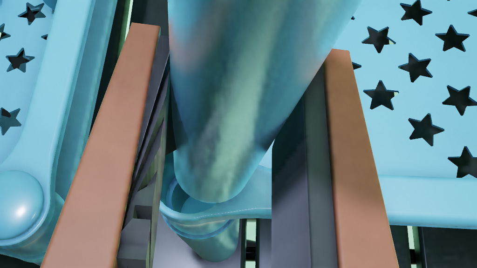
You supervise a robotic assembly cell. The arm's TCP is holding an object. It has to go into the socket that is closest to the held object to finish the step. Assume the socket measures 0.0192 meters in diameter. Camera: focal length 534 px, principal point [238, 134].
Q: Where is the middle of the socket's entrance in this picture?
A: [191, 176]
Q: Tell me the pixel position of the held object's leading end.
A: [212, 167]
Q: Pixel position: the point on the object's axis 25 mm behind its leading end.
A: [221, 131]
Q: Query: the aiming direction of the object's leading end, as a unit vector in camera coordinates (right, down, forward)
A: [-0.12, 0.33, 0.94]
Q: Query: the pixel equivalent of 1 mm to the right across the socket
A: 3.9
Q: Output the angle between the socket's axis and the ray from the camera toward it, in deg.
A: 21.8
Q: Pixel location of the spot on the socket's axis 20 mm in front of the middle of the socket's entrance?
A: [178, 145]
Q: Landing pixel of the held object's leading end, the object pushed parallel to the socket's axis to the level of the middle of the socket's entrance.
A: [217, 185]
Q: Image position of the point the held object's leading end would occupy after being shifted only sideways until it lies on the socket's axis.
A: [183, 157]
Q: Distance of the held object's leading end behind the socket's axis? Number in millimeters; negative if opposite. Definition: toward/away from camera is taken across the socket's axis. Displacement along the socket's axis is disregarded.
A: -4.7
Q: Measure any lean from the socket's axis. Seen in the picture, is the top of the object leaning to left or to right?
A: right
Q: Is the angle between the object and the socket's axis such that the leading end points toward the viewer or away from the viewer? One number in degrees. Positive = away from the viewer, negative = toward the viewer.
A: 8.5
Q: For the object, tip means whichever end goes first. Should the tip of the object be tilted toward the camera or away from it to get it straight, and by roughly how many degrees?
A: Toward the camera, 8.5°
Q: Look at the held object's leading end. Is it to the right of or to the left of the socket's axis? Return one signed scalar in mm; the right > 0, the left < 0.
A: 5.6
